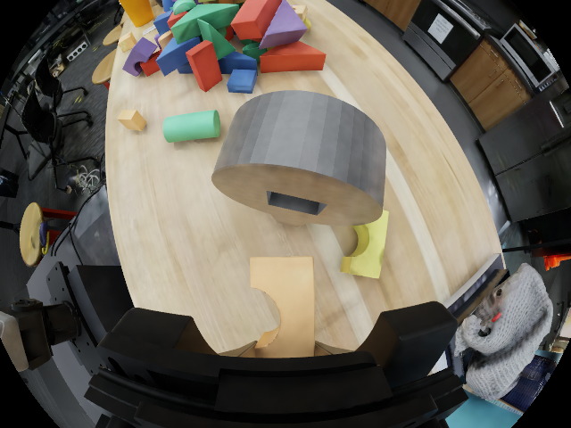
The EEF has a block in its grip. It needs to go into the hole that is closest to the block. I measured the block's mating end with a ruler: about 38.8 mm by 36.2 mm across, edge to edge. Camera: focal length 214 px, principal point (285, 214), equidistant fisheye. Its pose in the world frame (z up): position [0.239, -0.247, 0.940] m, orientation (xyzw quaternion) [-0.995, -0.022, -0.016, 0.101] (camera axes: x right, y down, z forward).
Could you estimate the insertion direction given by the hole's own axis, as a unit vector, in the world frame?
[0.17, 0.98, 0.00]

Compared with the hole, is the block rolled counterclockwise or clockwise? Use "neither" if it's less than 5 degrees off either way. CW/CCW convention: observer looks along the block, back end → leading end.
counterclockwise

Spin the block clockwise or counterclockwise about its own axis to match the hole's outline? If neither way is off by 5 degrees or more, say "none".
clockwise

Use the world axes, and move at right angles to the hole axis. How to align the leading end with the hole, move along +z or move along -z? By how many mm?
Can't tell exactly from this view: probably between 2.0 mm -z and 10.0 mm +z. A closer look or another angle would help.

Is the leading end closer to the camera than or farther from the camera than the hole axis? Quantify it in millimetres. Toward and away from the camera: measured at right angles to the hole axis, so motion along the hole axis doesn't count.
Unclear from this view: probably between 10.0 mm closer and 2.0 mm farther. I'd look again from closer, or from another side.

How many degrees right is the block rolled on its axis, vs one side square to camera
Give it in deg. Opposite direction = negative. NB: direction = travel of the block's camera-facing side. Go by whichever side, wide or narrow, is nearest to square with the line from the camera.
-5.0

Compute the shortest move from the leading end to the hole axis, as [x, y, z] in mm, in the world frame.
[-0.3, 0.0, -0.4]

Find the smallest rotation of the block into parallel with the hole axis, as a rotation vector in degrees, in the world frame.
[1, 0, -13]

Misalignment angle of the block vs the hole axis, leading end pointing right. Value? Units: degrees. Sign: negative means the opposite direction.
-13.5

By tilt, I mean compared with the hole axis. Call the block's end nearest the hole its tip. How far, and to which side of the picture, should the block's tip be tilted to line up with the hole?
13.5° to the right

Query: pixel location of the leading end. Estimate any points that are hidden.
(283, 256)

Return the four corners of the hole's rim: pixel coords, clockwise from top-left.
(266, 190), (328, 204), (317, 215), (268, 204)

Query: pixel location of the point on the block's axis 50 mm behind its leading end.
(285, 328)

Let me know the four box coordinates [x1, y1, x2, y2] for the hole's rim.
[266, 190, 328, 215]

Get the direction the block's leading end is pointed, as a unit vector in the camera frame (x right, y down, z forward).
[-0.02, -0.98, 0.21]

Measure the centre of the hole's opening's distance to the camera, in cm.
15.0 cm

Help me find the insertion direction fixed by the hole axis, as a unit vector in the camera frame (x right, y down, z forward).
[0.22, -0.96, 0.20]
